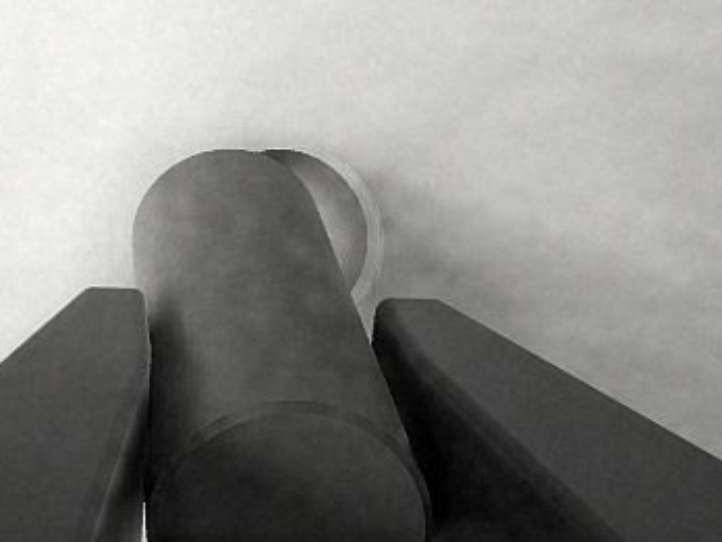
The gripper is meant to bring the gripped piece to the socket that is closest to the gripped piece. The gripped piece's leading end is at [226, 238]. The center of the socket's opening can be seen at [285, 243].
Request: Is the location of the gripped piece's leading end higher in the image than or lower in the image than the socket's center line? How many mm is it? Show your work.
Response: Leading end at [226, 238], socket at [285, 243]
Gap along the axis ≈ 8.7 mm
Pushed straight in, it lands at [218, 233]
Its miss has a component of 9.3 px up in the image
Scale that way ≈ 11.07 px/mm
Offset = 9.3 / 11.07 = 0.8 mm
Final answer: Higher, 0.8 mm

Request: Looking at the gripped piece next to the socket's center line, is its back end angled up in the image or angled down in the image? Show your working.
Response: Leading end at [226, 238]
30 mm back along its center line: [258, 388]
If it were straight, that would be at [261, 257]
The difference has a component of 133.1 px down in the image
At about 14.94 px/mm, that's 133.1 / 14.94 = 8.9 mm
Its back end leans asin(8.9 / 30) = 17° that way, so its leading end points up in the image
Final answer: Down
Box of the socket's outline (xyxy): [190, 147, 380, 338]
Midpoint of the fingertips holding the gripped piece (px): [231, 366]
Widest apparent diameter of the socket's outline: 192 px
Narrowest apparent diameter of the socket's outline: 189 px
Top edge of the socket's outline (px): [285, 147]
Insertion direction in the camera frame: [0.02, -0.02, 1.00]
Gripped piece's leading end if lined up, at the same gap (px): [297, 248]
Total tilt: 17°
